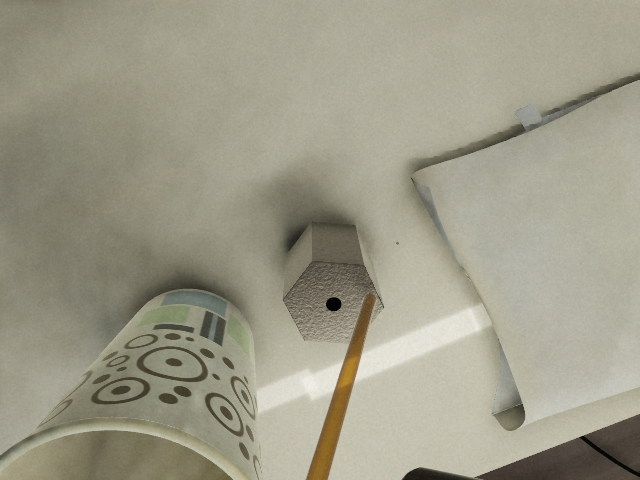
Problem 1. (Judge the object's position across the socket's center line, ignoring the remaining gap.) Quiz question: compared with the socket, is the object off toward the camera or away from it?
Toward it

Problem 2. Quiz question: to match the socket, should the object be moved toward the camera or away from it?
Away from it

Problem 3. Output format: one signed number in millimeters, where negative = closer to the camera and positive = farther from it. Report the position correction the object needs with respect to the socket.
2.0

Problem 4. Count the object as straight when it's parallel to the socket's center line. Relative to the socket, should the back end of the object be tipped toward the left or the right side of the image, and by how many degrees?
Toward the right side, 12 degrees

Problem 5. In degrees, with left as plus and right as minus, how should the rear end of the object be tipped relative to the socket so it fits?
-12°

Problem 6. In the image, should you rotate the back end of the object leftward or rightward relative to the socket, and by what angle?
Rightward, 12°

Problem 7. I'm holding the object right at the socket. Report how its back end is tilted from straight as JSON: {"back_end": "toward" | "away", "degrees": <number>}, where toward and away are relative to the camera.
{"back_end": "toward", "degrees": 2}

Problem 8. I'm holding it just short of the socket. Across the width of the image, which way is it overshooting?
To the right.

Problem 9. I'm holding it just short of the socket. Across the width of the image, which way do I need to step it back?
To the left.
